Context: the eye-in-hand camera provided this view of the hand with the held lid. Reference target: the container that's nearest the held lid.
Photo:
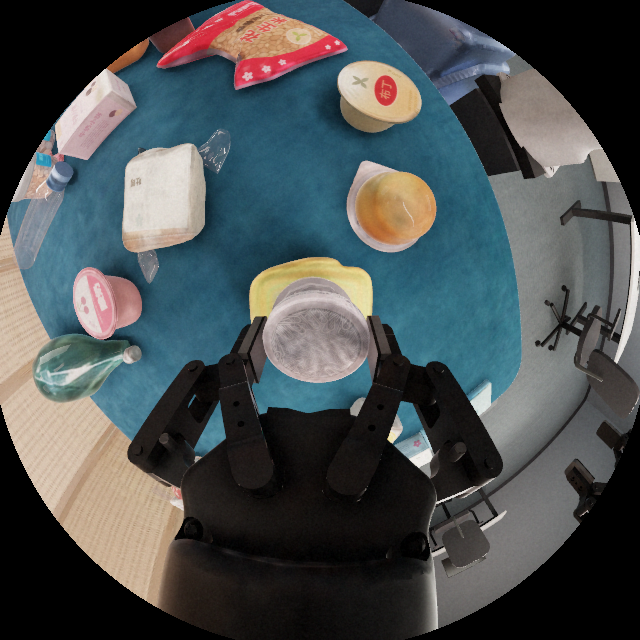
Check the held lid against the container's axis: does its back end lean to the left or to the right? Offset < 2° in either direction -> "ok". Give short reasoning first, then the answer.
Leading end at (316, 337)
10 mm back along its center line: (315, 347)
If it were straight, that would be at (318, 344)
The difference has a component of 3.1 px to the left
At about 1.77 px/mm, that's 3.1 / 1.77 = 1.8 mm
Its back end leans asin(1.8 / 10) = 10° that way, so its leading end points to the right
So: left
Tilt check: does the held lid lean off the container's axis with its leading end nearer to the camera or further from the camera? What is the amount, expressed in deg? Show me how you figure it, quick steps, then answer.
If it were straight, the held lid would be seen about 25° from end-on
It's seen about 37° from end-on
Its back end leans 37 - 25 = 12° further from the camera, so its leading end points nearer to the camera
So: 12° nearer
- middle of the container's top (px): (314, 323)
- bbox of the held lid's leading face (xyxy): [265, 290, 368, 372]
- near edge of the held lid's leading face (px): (304, 291)
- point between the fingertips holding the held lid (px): (316, 329)
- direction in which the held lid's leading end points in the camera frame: [0.03, -0.54, 0.84]
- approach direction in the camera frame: [-0.11, -0.34, 0.93]
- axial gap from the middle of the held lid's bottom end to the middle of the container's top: 24.4 mm
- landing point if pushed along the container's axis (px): (313, 322)
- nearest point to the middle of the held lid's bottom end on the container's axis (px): (317, 338)
